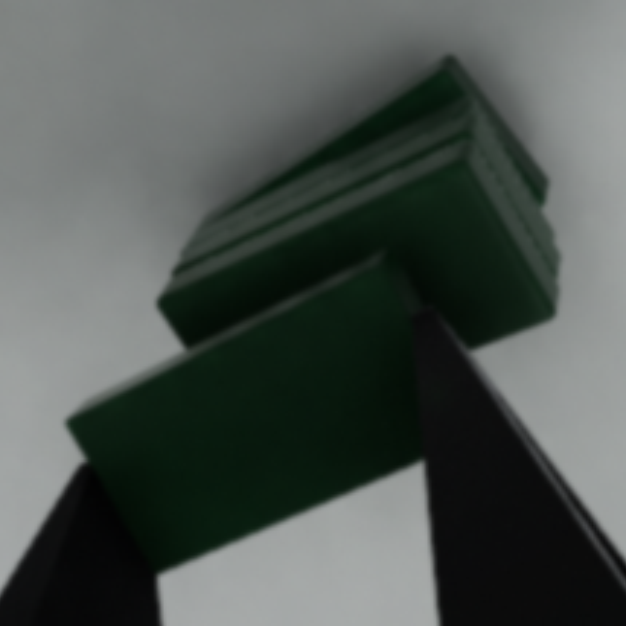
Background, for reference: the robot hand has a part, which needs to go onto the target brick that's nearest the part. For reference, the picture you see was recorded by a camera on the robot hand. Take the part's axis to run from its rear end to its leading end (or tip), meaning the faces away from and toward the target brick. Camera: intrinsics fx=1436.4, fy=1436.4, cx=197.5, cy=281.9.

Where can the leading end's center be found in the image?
[276, 407]
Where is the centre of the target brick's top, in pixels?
[345, 312]
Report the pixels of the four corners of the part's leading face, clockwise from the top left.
[84, 400], [390, 246], [485, 414], [173, 550]
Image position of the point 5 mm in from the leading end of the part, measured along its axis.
[265, 423]
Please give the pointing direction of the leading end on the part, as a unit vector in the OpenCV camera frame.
[0.29, -0.29, 0.91]
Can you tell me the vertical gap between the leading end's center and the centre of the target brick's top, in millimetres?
6.6 mm
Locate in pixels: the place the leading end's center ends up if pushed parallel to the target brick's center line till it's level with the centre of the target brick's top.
[289, 376]
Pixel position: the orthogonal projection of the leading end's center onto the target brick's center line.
[332, 342]
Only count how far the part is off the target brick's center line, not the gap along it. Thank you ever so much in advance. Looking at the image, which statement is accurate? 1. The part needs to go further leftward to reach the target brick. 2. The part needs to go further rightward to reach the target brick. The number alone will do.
2
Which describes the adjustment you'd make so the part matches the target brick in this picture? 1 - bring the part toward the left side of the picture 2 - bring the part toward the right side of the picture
2
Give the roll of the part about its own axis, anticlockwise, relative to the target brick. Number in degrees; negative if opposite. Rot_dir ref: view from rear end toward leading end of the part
+1
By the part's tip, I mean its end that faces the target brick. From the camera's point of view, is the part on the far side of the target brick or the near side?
The far side
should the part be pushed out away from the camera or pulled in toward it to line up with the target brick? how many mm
pulled in toward the camera, 11.3 mm
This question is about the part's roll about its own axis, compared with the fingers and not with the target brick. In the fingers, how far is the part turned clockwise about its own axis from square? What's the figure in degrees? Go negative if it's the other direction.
-1
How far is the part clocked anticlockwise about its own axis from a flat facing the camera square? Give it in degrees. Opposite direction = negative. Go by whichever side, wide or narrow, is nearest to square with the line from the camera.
-29
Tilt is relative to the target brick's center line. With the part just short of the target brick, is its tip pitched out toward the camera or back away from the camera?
Back away from the camera
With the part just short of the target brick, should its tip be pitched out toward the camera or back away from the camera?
Out toward the camera
